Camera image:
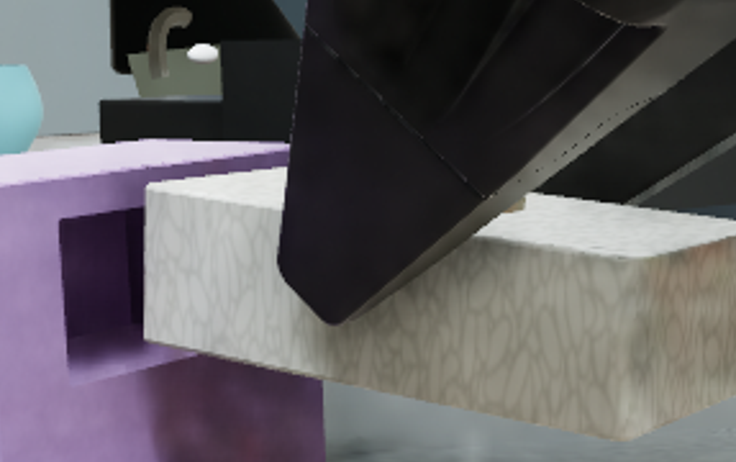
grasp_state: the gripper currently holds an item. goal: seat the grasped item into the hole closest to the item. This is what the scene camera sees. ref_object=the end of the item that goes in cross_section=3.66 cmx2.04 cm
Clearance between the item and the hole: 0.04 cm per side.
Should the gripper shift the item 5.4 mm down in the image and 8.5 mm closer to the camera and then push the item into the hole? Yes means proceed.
No. Tilt the item's tail end 4° up in the image, pivoting on its leading end. Then make that move, and slide it straight in.

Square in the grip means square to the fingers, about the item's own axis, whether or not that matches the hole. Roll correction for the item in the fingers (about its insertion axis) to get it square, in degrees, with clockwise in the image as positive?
-4°

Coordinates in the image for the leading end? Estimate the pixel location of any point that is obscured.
(230, 247)

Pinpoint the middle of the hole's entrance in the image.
(167, 283)

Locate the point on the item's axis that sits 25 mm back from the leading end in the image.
(381, 273)

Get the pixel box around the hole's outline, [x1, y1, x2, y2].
[57, 189, 262, 387]

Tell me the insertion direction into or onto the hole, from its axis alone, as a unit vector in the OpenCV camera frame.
[-0.83, -0.09, 0.55]

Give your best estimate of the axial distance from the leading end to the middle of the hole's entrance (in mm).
3.1

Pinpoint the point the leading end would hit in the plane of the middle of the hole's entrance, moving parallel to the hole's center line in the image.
(213, 246)

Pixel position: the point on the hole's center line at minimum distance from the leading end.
(184, 284)

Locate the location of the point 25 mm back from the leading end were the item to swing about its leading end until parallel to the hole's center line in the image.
(379, 258)
